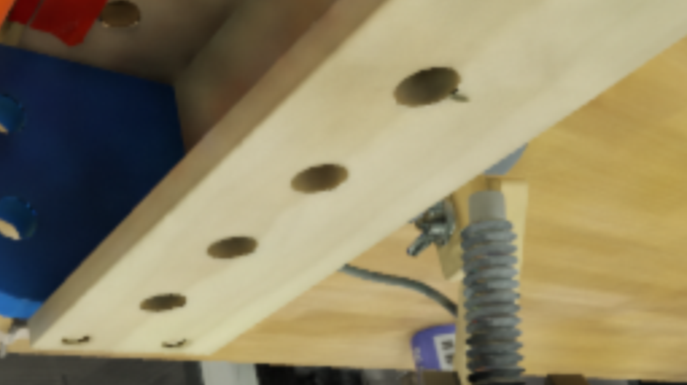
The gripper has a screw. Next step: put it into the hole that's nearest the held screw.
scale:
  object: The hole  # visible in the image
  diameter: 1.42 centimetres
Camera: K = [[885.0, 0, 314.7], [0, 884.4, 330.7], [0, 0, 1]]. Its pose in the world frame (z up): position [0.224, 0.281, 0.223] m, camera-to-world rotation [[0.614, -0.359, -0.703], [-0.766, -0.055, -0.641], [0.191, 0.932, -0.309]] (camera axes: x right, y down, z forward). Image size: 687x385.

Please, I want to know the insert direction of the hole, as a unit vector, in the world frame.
[0.00, 0.00, -1.00]

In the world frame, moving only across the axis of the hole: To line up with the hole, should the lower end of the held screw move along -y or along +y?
+y

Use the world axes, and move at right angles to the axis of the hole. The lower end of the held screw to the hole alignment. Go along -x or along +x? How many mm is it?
-x, 6 mm

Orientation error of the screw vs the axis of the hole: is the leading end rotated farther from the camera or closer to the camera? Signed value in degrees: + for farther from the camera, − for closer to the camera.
-2

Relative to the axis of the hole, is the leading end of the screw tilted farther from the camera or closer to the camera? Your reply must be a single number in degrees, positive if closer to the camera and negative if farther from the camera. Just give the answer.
2

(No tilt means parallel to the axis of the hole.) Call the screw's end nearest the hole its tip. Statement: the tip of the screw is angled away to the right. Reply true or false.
true

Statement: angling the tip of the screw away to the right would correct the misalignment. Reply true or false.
false

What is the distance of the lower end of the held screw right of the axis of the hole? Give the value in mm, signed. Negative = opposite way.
6

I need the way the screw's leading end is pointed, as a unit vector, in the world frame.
[0.19, -0.08, -0.98]

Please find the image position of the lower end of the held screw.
(486, 195)

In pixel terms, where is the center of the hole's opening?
(427, 88)

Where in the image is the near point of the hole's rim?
(421, 70)

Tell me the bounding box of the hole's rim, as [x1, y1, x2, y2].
[394, 67, 460, 108]

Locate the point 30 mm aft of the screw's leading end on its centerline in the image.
(494, 342)

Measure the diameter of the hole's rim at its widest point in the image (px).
69 px

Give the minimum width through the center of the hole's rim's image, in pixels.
36 px

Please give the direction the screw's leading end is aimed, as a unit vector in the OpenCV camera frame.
[-0.01, -0.97, 0.22]

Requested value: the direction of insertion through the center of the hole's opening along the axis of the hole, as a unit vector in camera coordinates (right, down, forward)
[-0.19, -0.93, 0.31]

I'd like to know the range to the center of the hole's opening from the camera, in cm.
19.7 cm

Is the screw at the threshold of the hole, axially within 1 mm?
no

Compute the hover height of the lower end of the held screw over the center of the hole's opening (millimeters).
28 mm

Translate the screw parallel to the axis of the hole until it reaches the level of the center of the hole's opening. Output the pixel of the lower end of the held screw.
(452, 75)
